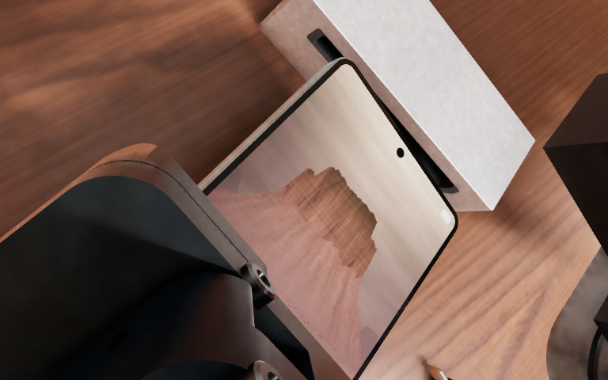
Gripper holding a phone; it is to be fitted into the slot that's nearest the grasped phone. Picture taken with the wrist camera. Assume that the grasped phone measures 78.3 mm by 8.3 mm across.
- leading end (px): [401, 143]
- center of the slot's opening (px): [386, 118]
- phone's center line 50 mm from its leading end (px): [320, 241]
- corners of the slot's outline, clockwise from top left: [312, 43], [324, 34], [455, 186], [439, 187]
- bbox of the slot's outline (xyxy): [312, 34, 455, 187]
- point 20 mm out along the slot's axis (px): [358, 155]
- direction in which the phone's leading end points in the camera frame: [0.60, -0.66, 0.46]
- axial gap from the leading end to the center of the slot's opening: 10.3 mm
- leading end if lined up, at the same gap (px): [372, 137]
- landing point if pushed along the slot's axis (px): [416, 123]

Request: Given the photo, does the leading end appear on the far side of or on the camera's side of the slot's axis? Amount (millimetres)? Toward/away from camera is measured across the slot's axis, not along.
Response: camera's side, 8.8 mm

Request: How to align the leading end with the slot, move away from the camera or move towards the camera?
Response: away

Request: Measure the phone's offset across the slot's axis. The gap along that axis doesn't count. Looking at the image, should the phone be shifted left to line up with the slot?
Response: Yes

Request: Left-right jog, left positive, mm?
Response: 9.9 mm

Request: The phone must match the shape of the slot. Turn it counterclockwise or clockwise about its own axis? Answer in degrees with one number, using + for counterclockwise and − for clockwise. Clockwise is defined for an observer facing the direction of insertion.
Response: 2.9

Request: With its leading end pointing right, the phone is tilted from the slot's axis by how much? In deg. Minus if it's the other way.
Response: 2.9

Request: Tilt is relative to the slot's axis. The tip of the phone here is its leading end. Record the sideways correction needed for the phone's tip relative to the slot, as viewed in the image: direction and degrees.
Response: Left, 2.9°

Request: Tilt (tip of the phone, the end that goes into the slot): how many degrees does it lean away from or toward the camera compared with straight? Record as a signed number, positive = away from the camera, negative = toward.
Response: 7.5°

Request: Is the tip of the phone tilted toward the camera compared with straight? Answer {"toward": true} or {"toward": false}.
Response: {"toward": false}
